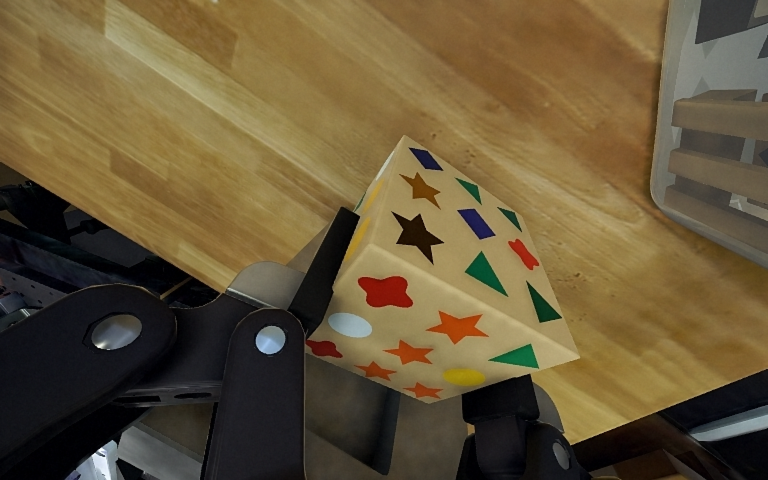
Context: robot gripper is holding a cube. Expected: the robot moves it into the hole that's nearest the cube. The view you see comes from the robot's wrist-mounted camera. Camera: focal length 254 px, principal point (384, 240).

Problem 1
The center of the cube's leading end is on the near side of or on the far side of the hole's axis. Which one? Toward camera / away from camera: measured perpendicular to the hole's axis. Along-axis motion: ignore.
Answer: Far side
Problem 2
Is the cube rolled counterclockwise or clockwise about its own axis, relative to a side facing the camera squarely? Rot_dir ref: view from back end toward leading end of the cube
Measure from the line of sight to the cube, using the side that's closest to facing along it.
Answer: Counterclockwise
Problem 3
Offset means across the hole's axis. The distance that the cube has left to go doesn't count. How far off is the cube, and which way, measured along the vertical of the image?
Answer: 3 mm toward the top
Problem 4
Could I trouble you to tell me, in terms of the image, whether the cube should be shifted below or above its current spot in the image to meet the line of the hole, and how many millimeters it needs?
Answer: Below, 3 mm
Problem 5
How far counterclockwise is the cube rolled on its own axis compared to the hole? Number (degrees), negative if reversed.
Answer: 9
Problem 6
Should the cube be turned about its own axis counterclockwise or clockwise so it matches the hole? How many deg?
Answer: Clockwise, 9°
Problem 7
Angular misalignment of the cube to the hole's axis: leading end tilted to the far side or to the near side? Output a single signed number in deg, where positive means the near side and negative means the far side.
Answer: -12
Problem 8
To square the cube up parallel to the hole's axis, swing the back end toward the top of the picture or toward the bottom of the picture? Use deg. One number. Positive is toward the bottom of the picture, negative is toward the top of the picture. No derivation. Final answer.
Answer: -3
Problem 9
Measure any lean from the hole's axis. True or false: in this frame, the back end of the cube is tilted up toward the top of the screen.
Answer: False
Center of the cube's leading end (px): (377, 308)
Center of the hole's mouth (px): (343, 350)
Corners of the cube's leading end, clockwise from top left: (338, 234), (432, 285), (428, 405), (285, 346)
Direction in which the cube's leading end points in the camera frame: [-0.50, 0.59, 0.63]
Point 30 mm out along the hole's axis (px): (384, 311)
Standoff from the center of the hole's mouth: 1.9 cm
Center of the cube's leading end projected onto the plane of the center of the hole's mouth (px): (354, 331)
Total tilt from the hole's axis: 12°
